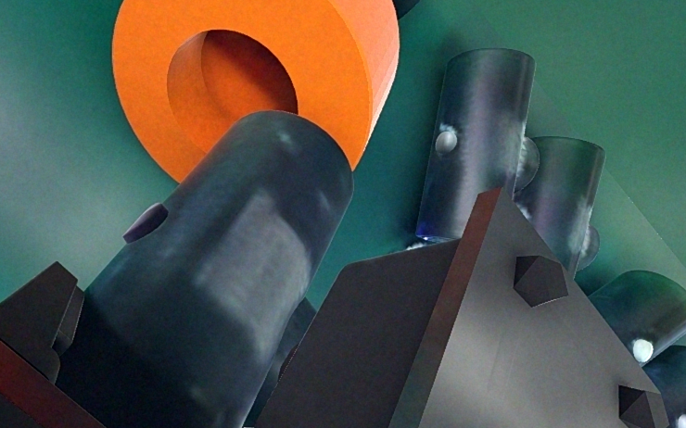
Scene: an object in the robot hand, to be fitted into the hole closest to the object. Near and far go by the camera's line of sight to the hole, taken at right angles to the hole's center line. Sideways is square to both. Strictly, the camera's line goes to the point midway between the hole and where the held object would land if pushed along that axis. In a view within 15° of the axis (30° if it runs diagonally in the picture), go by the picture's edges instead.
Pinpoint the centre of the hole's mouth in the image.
[229, 103]
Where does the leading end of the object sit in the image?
[285, 171]
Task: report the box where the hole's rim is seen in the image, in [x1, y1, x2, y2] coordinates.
[166, 29, 298, 165]
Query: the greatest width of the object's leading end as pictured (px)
140
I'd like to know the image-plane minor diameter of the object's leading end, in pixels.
104
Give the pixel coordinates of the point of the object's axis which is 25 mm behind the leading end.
[254, 218]
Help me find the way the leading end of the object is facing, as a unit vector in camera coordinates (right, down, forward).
[0.46, -0.64, 0.61]
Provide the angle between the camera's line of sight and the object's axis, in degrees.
43
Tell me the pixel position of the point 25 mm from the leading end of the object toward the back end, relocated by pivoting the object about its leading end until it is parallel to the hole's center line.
[258, 215]
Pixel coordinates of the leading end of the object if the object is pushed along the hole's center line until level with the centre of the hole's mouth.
[301, 145]
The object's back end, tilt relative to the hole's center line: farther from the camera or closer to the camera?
Farther
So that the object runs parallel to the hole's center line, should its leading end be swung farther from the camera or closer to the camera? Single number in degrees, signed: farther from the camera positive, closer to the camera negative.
5
